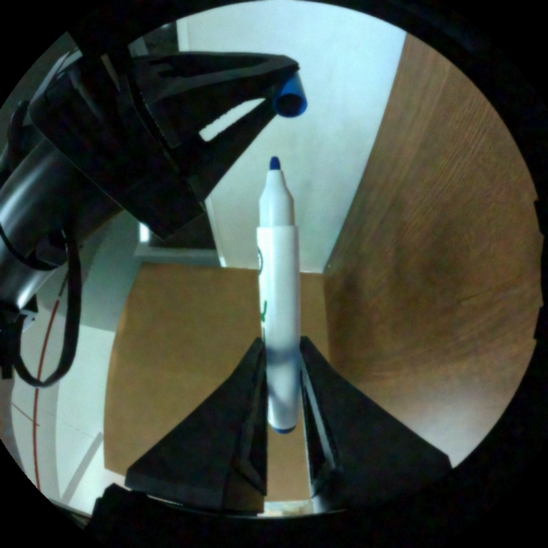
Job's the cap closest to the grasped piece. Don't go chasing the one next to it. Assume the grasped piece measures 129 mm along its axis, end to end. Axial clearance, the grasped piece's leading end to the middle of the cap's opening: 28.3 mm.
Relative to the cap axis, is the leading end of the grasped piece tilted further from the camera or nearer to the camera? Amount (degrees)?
Nearer, 22°

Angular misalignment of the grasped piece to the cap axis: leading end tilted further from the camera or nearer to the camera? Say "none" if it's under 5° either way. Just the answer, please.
Nearer

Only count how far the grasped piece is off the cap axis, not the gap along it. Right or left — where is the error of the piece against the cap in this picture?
Left

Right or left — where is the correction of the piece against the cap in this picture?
Right

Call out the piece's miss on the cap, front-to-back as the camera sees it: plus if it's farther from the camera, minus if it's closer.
+4 mm

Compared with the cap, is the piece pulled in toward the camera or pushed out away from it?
Pushed out
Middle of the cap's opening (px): x=290, y=105
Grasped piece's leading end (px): x=274, y=156
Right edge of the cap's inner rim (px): x=305, y=104
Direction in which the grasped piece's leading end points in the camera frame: [-0.04, -0.98, -0.18]
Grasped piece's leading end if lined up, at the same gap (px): x=295, y=148
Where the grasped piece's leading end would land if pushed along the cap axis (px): x=272, y=113
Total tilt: 22°
